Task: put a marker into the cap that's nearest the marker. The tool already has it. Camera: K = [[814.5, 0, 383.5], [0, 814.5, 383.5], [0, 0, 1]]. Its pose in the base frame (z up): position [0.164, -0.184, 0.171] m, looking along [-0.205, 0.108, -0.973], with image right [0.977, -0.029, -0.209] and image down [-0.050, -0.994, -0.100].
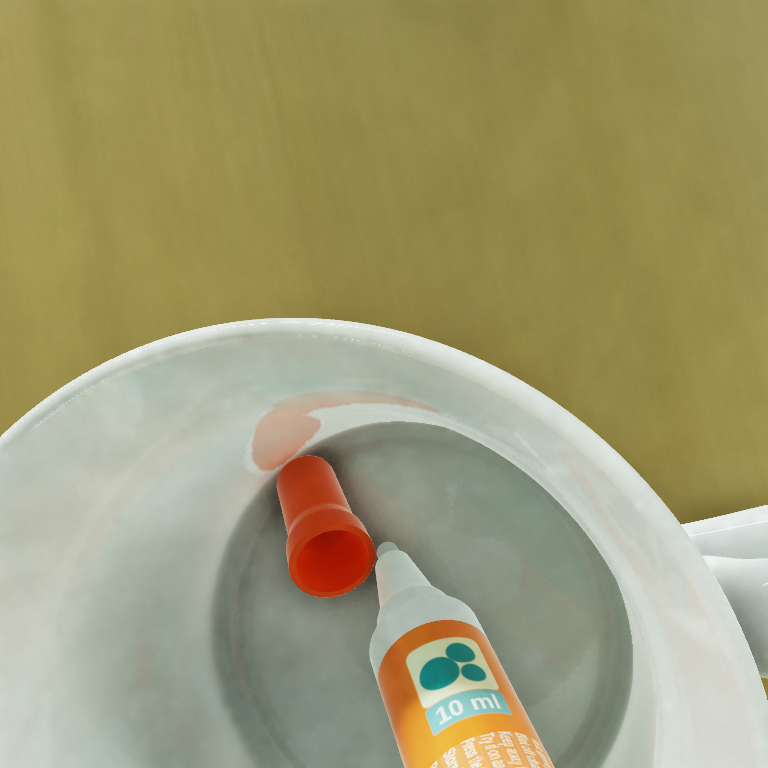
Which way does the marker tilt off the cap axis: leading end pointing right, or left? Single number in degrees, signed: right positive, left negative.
1

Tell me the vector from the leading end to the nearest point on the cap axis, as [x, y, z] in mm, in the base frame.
[-8.4, -3.1, 2.5]

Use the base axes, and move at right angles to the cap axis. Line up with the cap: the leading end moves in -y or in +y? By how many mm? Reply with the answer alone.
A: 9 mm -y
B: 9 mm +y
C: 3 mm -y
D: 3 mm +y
C
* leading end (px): (385, 548)
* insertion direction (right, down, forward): [-0.26, -0.40, 0.88]
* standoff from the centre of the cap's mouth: 2 mm
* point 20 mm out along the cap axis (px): (359, 639)
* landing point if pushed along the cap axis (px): (382, 541)

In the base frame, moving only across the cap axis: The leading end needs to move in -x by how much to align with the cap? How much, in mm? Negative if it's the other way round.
8
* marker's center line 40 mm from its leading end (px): (457, 720)

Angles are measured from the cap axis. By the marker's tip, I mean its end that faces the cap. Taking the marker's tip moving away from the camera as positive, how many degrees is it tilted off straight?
3°
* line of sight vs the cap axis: 38 degrees
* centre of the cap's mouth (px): (332, 561)
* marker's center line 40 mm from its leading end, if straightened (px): (466, 727)

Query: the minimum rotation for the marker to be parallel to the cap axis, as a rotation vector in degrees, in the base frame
[2, 2, 0]
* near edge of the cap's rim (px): (321, 533)

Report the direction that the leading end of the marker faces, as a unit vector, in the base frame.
[-0.39, 0.47, -0.79]
